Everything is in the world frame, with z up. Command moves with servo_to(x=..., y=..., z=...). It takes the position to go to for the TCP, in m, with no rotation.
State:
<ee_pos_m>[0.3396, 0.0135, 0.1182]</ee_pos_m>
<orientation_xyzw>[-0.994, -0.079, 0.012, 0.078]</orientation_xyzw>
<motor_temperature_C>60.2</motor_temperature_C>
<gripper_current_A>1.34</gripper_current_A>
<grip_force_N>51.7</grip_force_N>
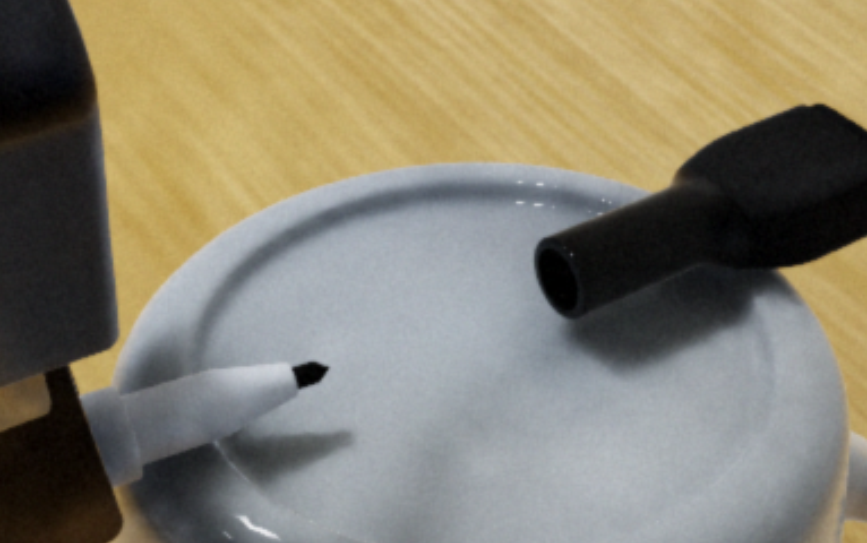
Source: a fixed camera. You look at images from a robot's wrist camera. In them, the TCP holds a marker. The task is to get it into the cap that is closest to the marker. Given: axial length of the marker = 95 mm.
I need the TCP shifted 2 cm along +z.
servo_to(x=0.3396, y=0.0135, z=0.1382)
